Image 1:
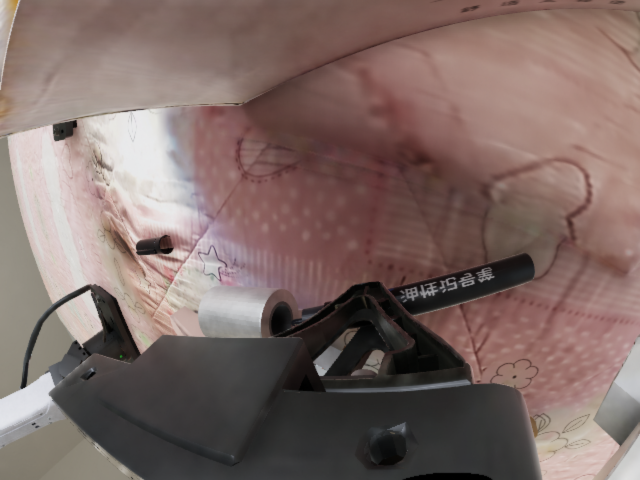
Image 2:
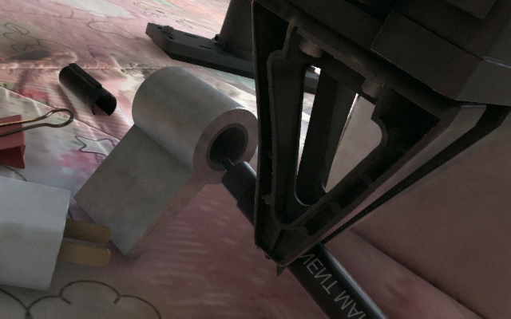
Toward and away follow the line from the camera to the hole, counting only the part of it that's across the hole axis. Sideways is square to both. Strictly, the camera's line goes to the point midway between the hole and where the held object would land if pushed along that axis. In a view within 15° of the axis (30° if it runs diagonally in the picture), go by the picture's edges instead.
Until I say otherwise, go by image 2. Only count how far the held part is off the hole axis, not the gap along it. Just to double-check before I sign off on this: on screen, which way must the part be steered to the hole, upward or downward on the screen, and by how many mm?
Upward, 4.4 mm
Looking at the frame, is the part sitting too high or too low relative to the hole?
Too low
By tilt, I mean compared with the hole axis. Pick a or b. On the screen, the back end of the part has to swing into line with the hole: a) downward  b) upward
b
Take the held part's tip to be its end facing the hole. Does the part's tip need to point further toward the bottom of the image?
Yes
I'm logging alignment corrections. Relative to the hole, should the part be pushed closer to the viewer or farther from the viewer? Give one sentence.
It should be pushed farther from the viewer.
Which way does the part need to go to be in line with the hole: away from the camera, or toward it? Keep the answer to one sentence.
It needs to go away from the camera.
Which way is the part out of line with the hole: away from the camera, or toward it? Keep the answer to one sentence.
It is out of line toward the camera.
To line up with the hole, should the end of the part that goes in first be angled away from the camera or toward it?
away
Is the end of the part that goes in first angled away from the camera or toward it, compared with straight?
toward
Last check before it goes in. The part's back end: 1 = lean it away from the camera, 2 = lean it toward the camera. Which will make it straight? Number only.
2
